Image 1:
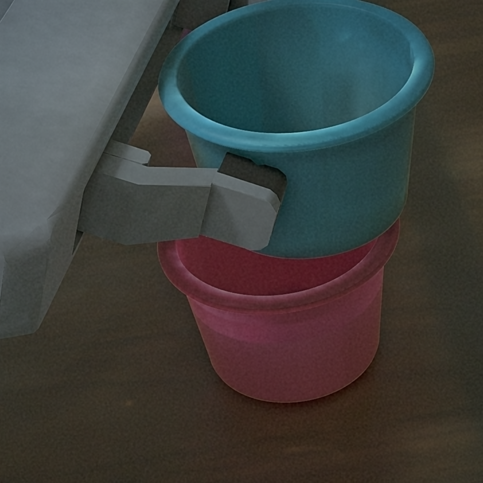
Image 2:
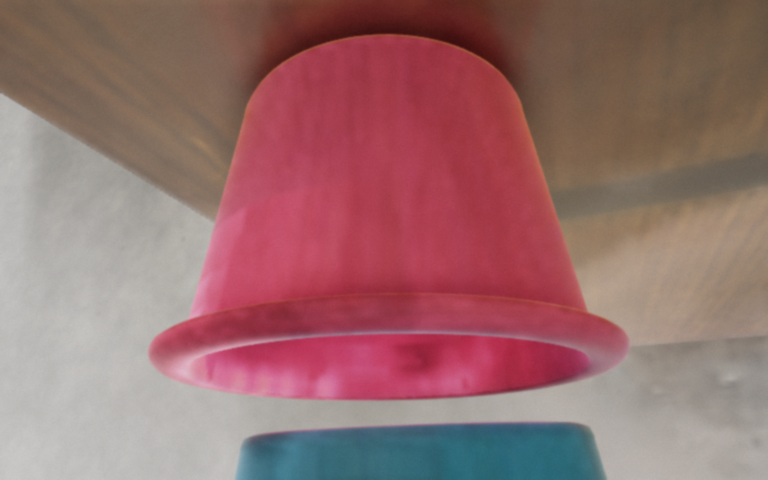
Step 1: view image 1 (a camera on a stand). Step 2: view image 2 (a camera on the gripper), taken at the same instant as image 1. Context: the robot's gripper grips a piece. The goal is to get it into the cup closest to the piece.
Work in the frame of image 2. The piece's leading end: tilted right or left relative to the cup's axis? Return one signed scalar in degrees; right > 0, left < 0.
-1
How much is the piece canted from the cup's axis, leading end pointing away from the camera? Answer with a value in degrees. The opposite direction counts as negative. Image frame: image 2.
-1
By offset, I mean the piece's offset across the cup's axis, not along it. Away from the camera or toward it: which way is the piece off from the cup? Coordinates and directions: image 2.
away
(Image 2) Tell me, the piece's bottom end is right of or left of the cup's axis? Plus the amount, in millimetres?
Right, 3.9 mm
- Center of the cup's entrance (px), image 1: [277, 226]
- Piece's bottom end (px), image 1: [309, 199]
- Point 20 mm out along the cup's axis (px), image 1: [268, 171]
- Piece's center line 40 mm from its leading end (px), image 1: [296, 82]
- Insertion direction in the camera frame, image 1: [0.13, 0.77, 0.62]
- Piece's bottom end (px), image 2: [414, 431]
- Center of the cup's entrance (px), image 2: [388, 378]
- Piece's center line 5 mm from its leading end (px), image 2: [415, 463]
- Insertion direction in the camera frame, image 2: [-0.02, -0.92, 0.40]
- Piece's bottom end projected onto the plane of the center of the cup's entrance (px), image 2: [412, 385]
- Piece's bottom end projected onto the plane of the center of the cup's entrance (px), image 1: [311, 219]
